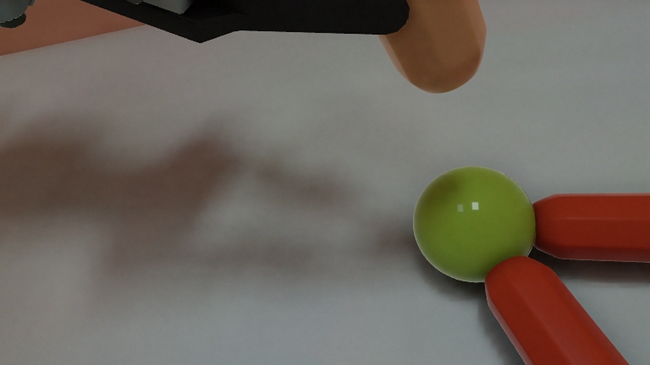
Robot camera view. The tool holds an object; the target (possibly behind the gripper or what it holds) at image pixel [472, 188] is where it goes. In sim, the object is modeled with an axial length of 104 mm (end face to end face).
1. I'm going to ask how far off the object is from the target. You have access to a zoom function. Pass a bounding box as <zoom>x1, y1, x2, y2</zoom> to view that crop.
<zoom>330, 0, 600, 270</zoom>
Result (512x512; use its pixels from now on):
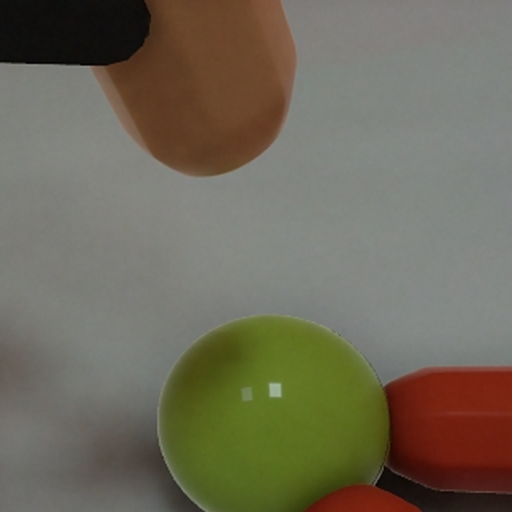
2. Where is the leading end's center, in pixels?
[292, 288]
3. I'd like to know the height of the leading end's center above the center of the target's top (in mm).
11 mm
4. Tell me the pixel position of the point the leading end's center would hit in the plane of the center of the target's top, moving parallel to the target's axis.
[289, 338]
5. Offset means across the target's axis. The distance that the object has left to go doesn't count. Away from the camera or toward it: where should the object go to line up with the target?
Toward it
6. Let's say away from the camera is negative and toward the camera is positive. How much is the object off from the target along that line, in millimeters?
-4 mm
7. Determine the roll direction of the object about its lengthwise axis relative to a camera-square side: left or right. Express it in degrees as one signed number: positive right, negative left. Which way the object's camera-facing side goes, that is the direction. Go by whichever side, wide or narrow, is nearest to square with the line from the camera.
18
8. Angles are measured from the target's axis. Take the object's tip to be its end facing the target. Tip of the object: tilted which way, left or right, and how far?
17° to the right
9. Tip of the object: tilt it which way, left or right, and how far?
17° to the left
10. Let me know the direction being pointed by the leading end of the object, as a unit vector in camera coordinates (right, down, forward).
[0.52, 0.59, 0.62]
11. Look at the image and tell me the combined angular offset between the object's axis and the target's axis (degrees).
17°
